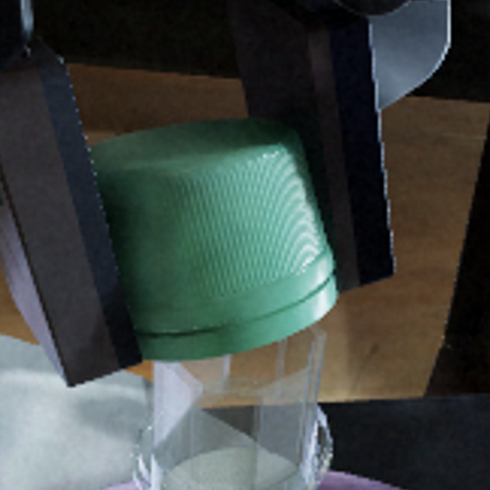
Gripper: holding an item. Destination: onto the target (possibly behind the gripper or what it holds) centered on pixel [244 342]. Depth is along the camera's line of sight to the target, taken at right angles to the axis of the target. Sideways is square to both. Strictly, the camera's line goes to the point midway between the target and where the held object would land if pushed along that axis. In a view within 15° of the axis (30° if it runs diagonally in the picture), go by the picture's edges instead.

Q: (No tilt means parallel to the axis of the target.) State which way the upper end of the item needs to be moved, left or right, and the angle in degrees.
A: Right, 16.1 degrees

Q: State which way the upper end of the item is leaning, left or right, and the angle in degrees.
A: Left, 16.1 degrees

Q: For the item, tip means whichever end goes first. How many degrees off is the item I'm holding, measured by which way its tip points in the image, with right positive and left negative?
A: 16.1°

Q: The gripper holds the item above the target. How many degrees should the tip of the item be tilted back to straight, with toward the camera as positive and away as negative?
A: -18.8°

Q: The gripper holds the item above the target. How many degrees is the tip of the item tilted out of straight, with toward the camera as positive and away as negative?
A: +18.8°

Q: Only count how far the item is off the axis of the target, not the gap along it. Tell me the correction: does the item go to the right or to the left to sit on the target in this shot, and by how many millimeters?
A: To the right, 1.6 millimeters

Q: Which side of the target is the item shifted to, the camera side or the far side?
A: The camera side, 3.5 mm.

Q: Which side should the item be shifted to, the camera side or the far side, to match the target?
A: The far side, 3.5 mm.

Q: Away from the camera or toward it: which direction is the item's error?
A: Toward the camera.
